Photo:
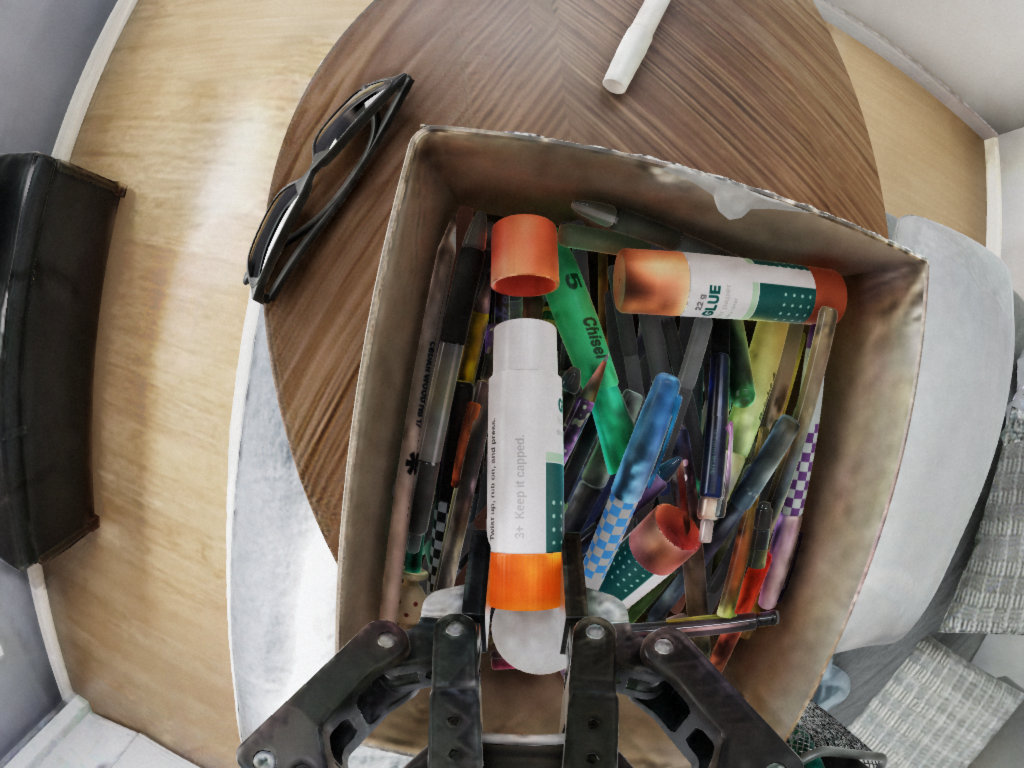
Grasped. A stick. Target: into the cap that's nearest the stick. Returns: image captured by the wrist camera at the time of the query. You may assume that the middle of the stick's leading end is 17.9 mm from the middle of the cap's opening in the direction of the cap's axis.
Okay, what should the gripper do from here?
Swing the stick's back end 8° to the far side, pivoting on its leading end. Then push it straight in.

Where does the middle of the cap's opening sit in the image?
(525, 286)

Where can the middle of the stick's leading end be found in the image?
(525, 331)

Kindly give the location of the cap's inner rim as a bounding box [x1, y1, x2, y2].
[494, 275, 556, 296]

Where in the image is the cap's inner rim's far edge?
(525, 296)

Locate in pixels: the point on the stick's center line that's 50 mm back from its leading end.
(525, 465)

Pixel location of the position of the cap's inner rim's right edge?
(556, 285)

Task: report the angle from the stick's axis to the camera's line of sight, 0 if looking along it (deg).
67°

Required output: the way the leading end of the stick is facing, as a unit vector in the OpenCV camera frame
[0.00, -0.96, 0.28]

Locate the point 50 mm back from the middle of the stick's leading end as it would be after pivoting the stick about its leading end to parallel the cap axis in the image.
(526, 466)

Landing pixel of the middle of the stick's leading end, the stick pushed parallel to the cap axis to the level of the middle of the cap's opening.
(524, 286)
